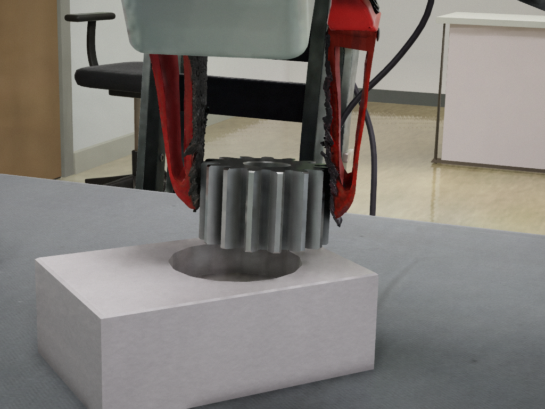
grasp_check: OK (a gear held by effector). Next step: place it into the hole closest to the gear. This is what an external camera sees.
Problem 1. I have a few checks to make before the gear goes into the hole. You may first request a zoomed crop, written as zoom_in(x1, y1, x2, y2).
zoom_in(60, 40, 400, 380)
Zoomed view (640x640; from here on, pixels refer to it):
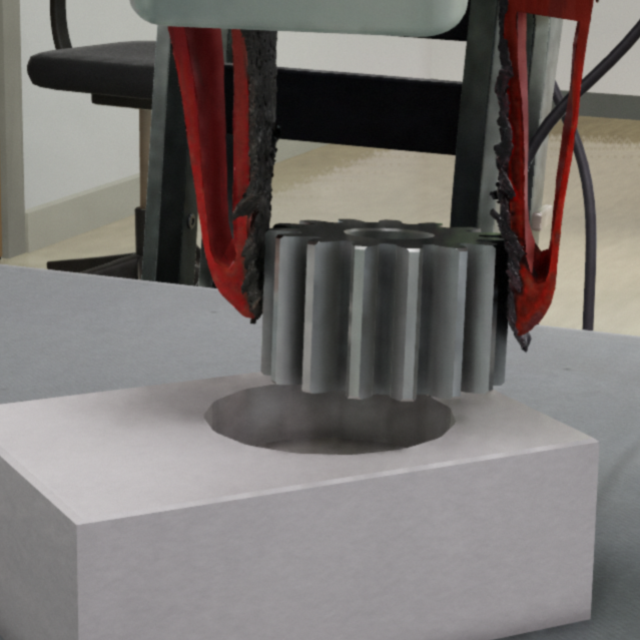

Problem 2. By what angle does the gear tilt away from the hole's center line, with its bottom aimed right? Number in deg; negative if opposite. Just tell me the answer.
-1

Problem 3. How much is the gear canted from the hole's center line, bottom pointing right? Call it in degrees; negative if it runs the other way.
-1

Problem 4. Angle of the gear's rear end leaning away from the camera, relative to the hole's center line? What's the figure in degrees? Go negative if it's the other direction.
+5

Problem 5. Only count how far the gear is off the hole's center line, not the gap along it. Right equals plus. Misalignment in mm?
9.1 mm

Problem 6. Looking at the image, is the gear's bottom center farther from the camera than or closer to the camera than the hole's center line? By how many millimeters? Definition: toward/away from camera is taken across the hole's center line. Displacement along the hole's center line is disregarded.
1.4 mm closer

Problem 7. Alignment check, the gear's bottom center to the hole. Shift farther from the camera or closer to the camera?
Farther

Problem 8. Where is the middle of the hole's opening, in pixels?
[330, 415]

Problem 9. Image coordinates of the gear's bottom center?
[382, 376]

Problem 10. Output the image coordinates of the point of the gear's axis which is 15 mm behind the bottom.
[386, 291]

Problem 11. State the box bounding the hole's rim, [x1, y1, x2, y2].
[203, 380, 453, 454]

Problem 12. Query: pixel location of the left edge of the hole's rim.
[204, 413]

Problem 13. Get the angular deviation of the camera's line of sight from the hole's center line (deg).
73

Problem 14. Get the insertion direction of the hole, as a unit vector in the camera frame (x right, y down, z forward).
[-0.02, 0.97, 0.24]

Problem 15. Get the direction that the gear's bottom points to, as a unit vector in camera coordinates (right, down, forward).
[-0.04, 0.99, 0.15]

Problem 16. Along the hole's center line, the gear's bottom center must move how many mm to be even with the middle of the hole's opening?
7.7 mm

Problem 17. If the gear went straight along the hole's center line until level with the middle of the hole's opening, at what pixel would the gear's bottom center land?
[381, 418]
